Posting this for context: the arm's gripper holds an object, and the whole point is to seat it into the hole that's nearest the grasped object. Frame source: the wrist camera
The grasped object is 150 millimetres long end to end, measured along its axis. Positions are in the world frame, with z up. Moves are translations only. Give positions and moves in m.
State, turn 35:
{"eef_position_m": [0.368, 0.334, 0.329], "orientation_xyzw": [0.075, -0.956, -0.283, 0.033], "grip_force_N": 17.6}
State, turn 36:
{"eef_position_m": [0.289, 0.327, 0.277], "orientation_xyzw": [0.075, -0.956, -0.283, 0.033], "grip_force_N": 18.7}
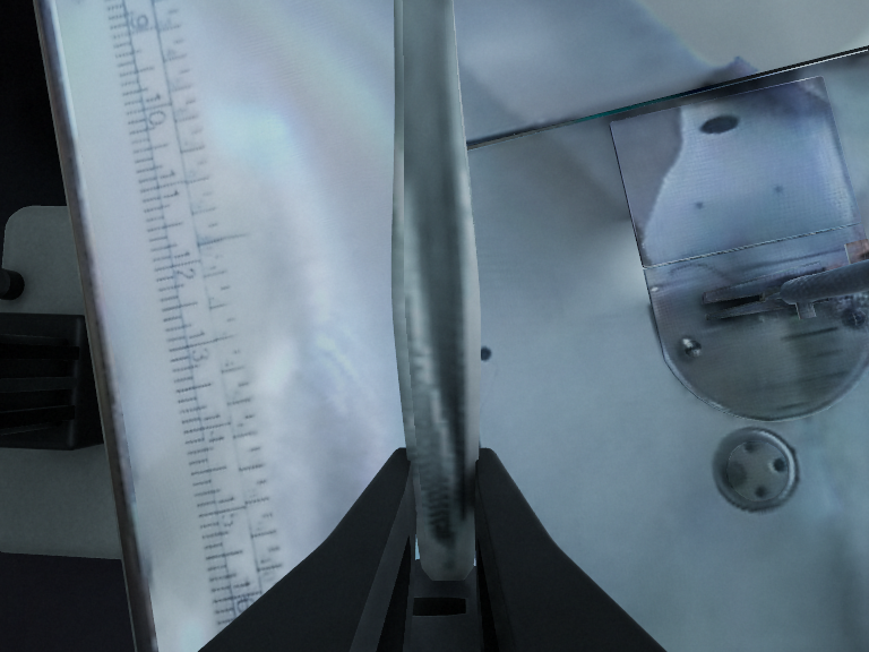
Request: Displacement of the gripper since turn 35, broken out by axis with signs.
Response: [-0.079, -0.007, -0.052]
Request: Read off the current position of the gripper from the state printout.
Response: [0.289, 0.327, 0.277]
